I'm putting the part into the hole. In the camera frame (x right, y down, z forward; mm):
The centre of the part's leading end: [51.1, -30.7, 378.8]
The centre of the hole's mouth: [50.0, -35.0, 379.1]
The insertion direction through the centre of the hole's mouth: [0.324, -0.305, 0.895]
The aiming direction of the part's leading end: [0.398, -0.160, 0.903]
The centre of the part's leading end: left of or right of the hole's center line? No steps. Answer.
right

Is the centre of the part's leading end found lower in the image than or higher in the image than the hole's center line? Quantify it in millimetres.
4.0 mm lower

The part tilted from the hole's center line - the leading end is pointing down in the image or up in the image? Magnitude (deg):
8.0 degrees down

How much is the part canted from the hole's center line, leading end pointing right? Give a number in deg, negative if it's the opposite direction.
4.7
